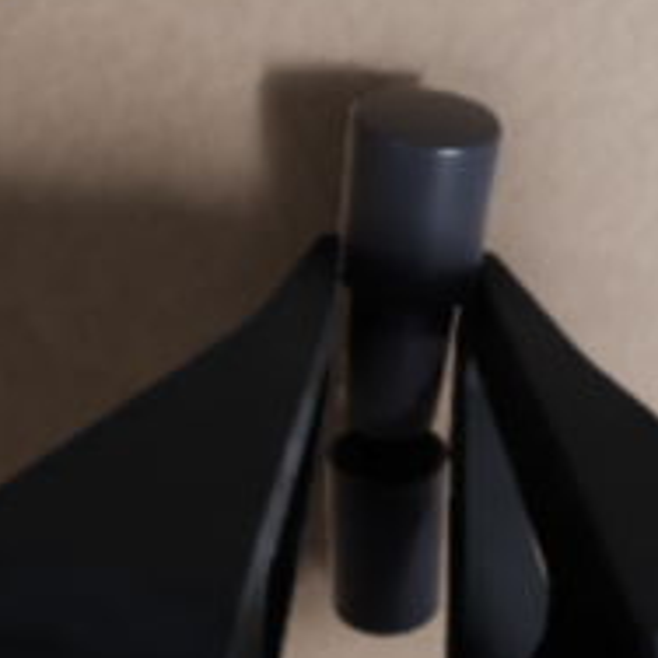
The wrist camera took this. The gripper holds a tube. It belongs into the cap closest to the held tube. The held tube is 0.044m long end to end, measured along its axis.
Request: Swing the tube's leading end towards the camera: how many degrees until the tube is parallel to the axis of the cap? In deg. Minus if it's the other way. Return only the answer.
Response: 10

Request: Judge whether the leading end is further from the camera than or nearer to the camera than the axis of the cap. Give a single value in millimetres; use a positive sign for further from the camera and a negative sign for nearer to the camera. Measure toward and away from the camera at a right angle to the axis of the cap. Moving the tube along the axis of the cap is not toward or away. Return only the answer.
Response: 0

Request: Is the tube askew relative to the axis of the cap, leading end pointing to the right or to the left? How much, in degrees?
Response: Left, 6 degrees

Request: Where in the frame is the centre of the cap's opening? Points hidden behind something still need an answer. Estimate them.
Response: (387, 450)

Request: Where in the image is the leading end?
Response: (388, 407)

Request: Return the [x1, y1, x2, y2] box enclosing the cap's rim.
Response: [332, 422, 441, 482]

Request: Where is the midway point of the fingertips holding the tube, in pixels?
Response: (402, 280)

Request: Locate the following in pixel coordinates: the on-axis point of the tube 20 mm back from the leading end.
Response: (405, 287)

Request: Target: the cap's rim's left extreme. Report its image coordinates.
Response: (332, 450)

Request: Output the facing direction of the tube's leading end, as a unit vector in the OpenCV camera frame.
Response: [-0.05, 0.83, 0.56]

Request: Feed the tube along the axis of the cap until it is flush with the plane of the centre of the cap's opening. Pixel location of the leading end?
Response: (388, 451)
